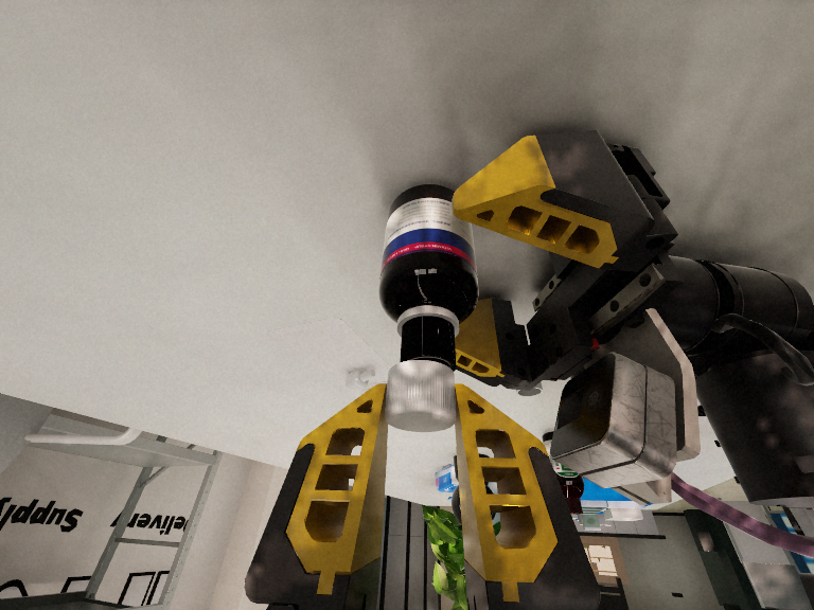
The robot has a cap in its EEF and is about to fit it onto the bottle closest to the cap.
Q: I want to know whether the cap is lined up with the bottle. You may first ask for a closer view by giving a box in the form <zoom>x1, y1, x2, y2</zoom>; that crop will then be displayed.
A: <zoom>360, 300, 500, 440</zoom>
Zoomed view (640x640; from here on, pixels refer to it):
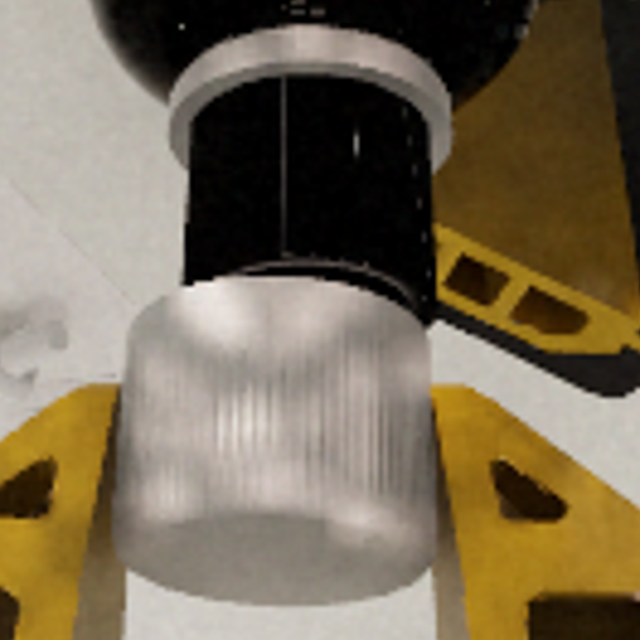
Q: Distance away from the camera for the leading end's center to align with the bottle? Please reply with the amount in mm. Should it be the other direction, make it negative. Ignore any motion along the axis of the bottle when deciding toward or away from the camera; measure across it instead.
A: -2.3
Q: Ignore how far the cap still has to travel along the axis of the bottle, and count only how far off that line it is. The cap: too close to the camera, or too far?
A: Too far
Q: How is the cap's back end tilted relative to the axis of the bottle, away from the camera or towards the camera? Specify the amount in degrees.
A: towards, 1°
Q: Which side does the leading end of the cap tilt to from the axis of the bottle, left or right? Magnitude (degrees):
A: 0°
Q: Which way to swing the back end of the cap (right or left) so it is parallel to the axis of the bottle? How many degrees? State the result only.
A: 0°
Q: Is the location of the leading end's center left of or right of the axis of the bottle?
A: left
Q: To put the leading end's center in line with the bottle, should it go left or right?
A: right
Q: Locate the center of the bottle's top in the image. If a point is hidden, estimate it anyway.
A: (308, 310)
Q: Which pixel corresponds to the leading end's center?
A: (277, 344)
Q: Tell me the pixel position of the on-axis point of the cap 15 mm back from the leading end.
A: (274, 510)
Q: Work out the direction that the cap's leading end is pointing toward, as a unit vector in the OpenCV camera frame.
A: [0.04, -0.80, 0.60]
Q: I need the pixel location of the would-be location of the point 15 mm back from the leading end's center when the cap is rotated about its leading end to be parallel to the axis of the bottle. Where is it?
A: (274, 511)
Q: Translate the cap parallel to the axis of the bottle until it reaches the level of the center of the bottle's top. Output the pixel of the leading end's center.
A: (278, 320)
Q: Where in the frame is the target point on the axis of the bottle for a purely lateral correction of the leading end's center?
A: (308, 335)
